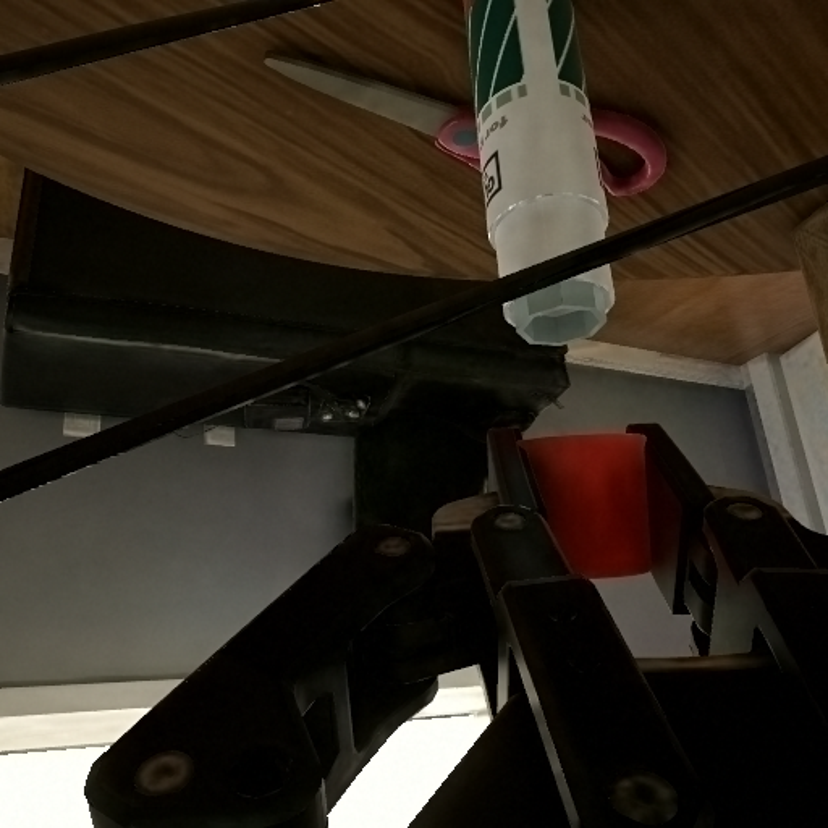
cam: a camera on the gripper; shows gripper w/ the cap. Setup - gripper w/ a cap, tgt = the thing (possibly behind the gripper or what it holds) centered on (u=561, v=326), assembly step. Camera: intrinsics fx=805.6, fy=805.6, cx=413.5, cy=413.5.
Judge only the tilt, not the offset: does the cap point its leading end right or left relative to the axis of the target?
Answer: Right

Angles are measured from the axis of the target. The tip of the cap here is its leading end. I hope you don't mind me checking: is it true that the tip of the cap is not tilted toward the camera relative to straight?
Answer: No
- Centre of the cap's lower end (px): (577, 439)
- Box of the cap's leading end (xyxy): [512, 433, 645, 445]
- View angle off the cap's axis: 86.0°
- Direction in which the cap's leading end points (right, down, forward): [-0.04, -0.99, 0.11]
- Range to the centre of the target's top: 17.3 cm
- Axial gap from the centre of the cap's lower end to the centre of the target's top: 24.7 mm
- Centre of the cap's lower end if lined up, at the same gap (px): (576, 437)
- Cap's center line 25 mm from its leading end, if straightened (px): (594, 563)
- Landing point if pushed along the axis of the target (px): (562, 329)
